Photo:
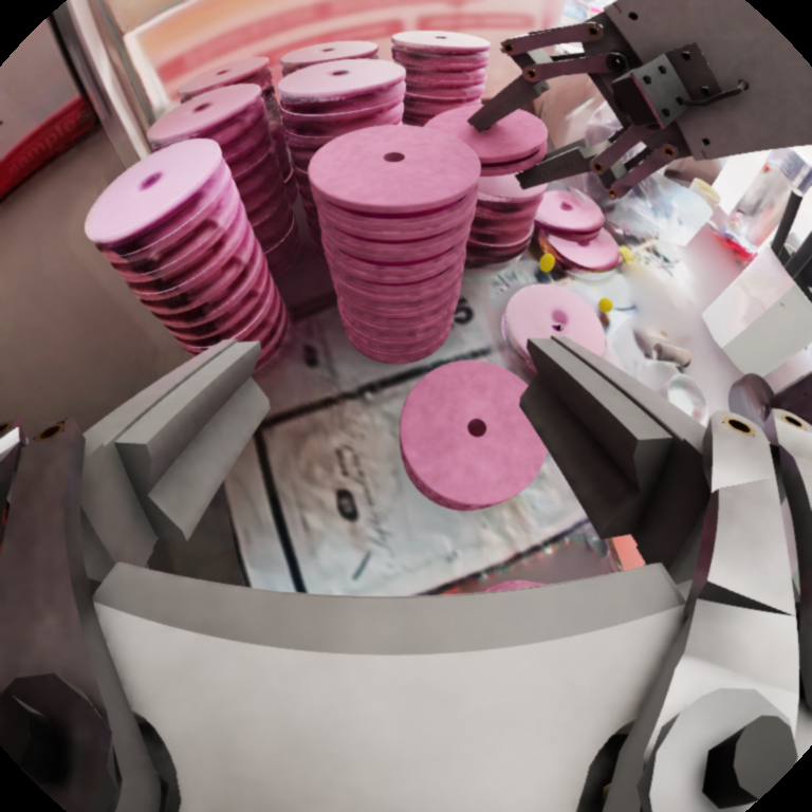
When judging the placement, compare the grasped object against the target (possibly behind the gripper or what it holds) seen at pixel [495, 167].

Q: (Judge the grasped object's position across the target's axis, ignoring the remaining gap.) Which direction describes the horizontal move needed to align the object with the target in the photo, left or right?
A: Right

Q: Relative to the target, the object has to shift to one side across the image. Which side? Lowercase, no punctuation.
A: right

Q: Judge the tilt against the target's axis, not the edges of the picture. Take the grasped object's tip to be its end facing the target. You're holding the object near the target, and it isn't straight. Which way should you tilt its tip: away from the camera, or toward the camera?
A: toward

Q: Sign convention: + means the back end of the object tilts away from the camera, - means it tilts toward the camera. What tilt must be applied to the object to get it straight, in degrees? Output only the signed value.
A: +4

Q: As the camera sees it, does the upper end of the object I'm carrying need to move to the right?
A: Yes

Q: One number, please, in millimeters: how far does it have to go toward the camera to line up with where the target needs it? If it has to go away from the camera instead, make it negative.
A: -23.3 mm

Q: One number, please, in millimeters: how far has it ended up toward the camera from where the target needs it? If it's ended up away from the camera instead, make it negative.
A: +23.3 mm
